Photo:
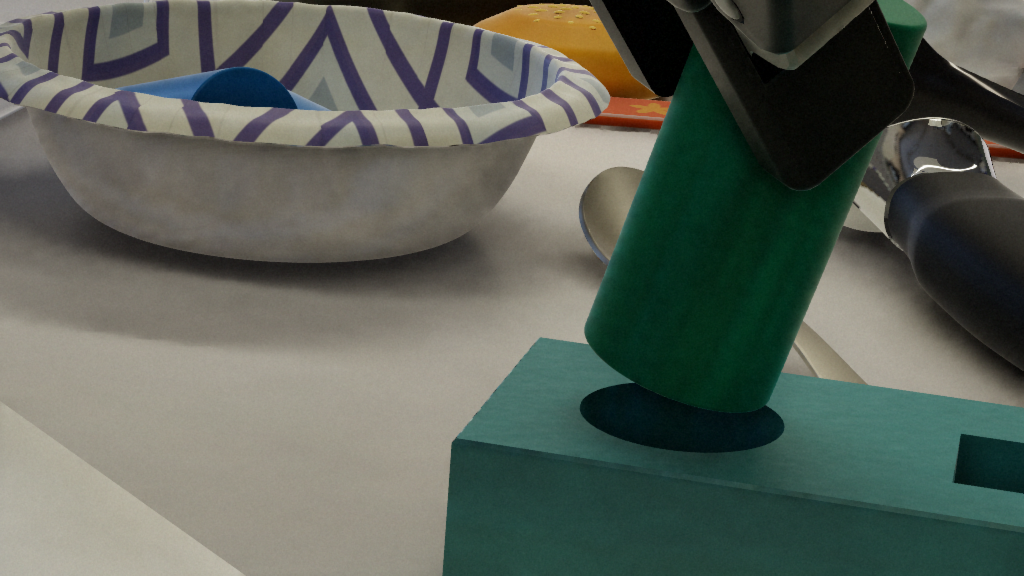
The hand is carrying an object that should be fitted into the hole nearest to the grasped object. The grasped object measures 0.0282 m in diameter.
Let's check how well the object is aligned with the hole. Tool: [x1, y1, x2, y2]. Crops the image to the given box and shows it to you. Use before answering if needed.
[440, 110, 880, 550]
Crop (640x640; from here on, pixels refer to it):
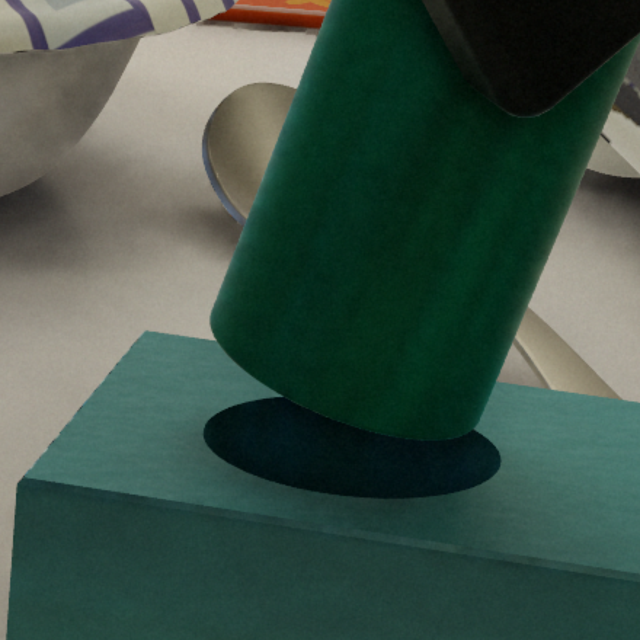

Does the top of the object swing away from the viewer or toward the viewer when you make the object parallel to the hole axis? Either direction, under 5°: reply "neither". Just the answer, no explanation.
neither

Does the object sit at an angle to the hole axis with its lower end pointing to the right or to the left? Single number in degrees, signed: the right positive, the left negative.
-15

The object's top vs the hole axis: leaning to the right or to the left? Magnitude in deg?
15° right

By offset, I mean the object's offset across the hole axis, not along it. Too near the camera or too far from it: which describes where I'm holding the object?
Too far from it.

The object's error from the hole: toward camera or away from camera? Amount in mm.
Away from camera, 2.5 mm.

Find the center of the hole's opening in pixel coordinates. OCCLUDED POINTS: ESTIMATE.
(351, 444)

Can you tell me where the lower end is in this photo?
(343, 369)

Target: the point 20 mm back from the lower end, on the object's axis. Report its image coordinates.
(416, 188)

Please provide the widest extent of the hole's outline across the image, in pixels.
298

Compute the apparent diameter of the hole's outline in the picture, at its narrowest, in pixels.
98

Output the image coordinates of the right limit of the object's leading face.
(478, 418)

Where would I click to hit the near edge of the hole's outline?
(347, 496)

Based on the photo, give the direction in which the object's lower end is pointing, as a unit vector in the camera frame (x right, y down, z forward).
[-0.33, 0.88, 0.34]

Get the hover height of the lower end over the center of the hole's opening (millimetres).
6.8

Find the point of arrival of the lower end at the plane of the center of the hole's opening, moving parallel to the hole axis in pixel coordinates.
(337, 434)

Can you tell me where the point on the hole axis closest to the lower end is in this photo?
(358, 378)

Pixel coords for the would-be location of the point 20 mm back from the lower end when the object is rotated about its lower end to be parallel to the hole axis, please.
(362, 172)
